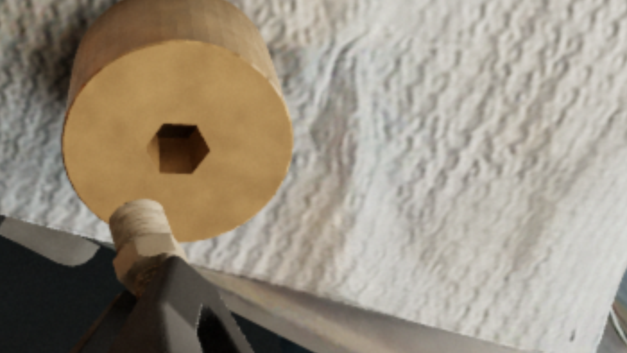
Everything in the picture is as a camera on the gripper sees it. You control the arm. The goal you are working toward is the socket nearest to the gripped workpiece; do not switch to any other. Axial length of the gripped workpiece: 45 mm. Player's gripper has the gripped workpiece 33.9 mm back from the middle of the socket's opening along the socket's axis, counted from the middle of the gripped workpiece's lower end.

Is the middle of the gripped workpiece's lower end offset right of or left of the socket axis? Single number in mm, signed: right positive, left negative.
-11

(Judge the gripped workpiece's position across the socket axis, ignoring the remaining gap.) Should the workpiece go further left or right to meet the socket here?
right

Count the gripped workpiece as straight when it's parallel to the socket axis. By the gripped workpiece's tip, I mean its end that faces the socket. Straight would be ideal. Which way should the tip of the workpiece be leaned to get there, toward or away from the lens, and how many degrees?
Away from the lens, 17.2°

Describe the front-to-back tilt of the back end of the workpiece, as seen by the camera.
Leaning away from the camera

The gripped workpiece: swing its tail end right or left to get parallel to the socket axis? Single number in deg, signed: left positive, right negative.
13.9
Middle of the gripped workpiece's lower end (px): x=135, y=216
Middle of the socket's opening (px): x=177, y=149
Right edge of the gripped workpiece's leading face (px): x=163, y=210
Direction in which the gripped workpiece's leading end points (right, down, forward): [-0.28, -0.68, 0.68]
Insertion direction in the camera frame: [-0.03, -0.47, 0.88]
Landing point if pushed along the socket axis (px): x=136, y=145
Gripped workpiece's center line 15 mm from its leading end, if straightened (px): x=135, y=255
